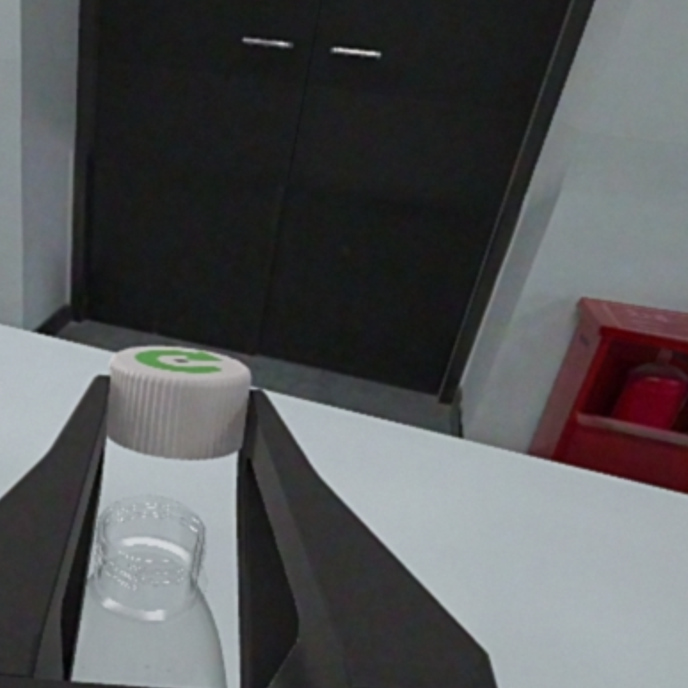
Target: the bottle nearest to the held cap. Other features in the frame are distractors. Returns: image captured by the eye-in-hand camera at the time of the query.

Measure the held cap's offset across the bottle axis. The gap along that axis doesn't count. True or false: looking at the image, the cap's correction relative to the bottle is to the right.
False

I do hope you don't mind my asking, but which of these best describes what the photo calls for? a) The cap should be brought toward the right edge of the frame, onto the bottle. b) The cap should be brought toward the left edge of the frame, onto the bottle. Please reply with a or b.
b

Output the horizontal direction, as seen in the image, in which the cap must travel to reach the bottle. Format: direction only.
left

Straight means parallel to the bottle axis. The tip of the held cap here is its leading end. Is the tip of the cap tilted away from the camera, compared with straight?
No

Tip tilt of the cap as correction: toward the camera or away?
As correction, the tip should be tilted 12° away from the camera.

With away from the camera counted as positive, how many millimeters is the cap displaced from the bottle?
-4.5 mm

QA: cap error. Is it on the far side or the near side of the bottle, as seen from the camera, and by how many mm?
Near side, 4.5 mm
